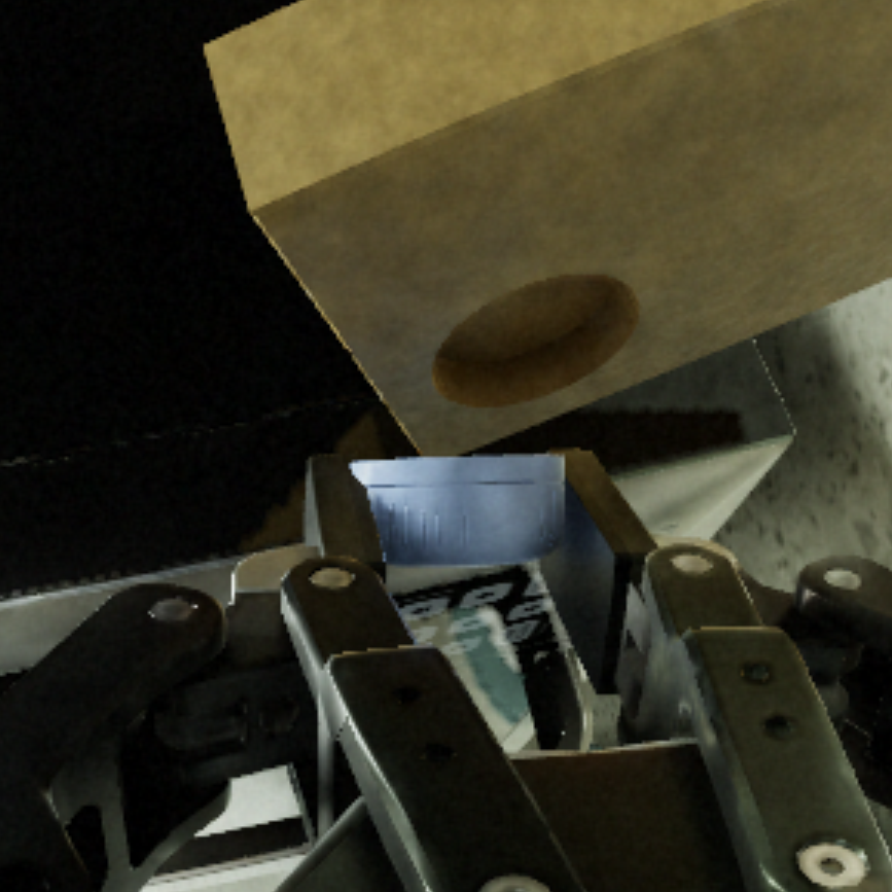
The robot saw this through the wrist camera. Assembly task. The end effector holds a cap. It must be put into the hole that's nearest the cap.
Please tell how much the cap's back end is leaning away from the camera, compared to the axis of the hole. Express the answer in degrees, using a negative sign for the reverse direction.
22
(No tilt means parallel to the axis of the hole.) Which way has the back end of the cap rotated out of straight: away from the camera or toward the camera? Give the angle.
Away from the camera, 22°
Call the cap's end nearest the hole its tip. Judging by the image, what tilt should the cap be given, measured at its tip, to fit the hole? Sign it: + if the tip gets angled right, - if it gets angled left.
-19°
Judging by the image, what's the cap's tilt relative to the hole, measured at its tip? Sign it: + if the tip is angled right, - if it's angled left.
19°
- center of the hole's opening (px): (536, 345)
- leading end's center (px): (456, 459)
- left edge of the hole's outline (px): (432, 385)
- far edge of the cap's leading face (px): (475, 461)
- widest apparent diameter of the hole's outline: 221 px
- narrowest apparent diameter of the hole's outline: 109 px
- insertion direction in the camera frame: [-0.23, -0.84, 0.49]
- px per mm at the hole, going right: 6.4
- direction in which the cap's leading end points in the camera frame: [-0.02, -1.00, 0.07]
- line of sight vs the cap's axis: 88 deg
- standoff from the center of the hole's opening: 15 mm
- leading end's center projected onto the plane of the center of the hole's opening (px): (428, 378)
